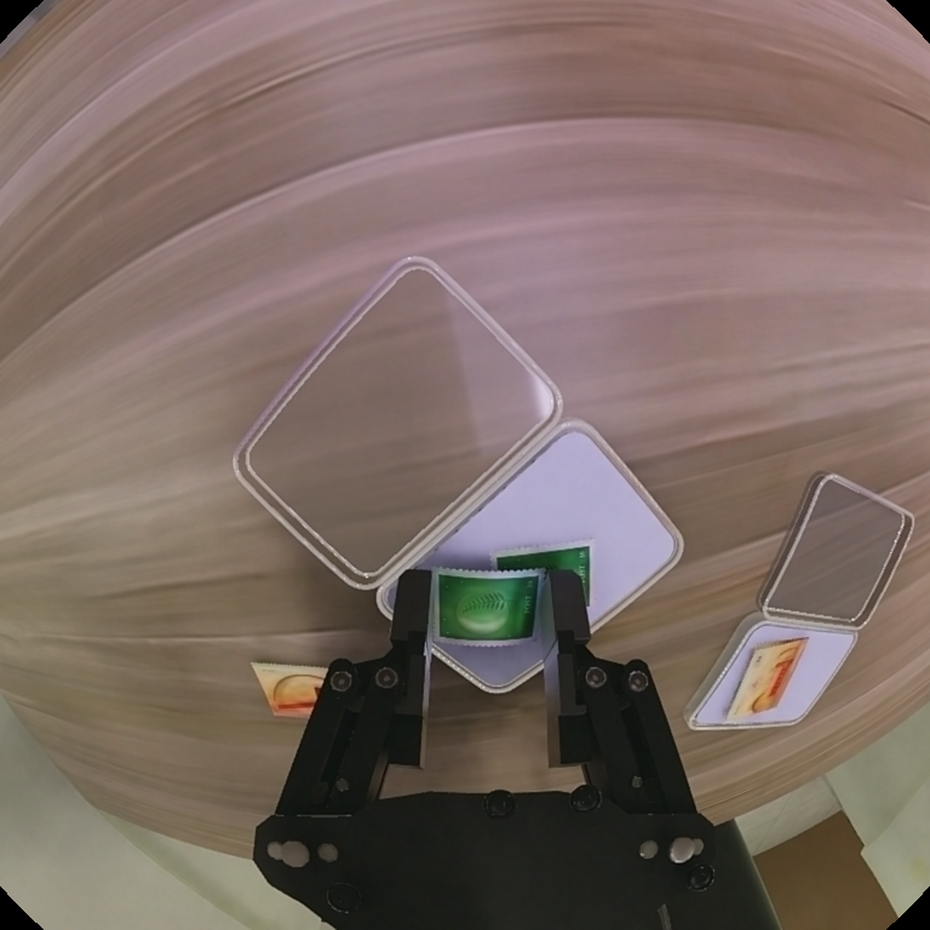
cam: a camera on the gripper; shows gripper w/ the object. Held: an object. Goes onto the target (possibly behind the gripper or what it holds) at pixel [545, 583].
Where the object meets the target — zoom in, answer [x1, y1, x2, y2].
[310, 420, 650, 760]
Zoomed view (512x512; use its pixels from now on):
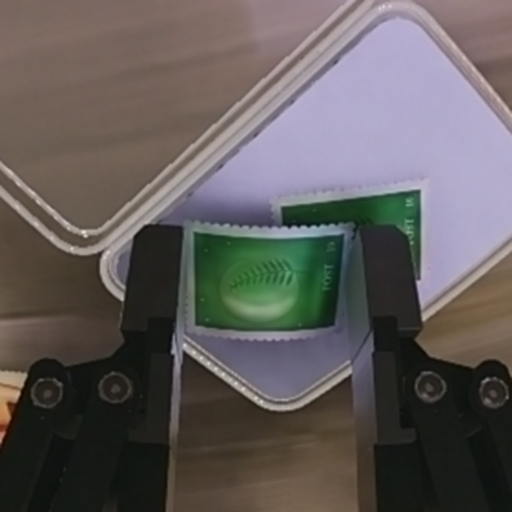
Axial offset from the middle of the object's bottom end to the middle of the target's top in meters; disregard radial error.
0.007 m
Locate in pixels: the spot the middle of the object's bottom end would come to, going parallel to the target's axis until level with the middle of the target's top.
(266, 260)
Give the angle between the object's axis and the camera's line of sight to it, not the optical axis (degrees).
34
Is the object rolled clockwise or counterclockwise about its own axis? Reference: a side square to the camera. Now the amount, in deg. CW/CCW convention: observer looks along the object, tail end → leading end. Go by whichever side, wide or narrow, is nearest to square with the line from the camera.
4° clockwise
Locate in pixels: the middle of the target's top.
(353, 246)
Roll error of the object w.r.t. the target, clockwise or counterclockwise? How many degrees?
8° clockwise
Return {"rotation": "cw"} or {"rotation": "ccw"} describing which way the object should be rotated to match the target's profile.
{"rotation": "ccw"}
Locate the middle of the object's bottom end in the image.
(266, 280)
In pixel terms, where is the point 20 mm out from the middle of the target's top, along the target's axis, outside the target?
(371, 307)
